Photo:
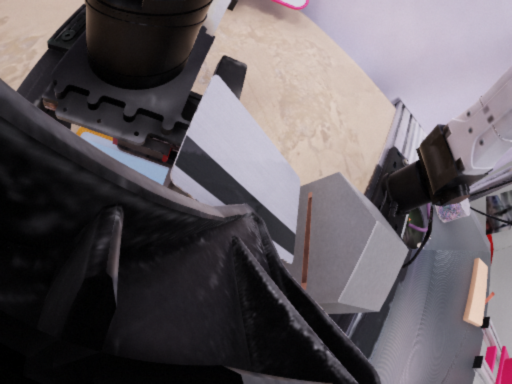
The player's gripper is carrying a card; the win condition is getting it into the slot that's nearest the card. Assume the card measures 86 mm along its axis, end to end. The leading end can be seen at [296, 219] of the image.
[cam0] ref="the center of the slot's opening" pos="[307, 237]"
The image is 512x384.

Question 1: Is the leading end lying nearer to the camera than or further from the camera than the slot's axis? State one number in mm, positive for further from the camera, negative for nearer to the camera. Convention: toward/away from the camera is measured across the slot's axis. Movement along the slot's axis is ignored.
-1.9
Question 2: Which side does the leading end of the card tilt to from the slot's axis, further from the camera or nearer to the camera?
Further
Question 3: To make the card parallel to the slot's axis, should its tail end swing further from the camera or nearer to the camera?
Further
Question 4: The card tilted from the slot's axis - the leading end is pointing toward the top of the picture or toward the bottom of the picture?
Down
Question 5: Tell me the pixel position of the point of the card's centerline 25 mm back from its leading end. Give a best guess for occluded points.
[276, 198]
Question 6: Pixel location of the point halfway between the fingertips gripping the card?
[227, 207]
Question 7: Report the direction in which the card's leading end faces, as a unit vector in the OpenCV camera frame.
[0.52, 0.49, 0.69]
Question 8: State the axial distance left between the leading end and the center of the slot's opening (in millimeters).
17.5
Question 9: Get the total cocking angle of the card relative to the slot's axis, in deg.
15
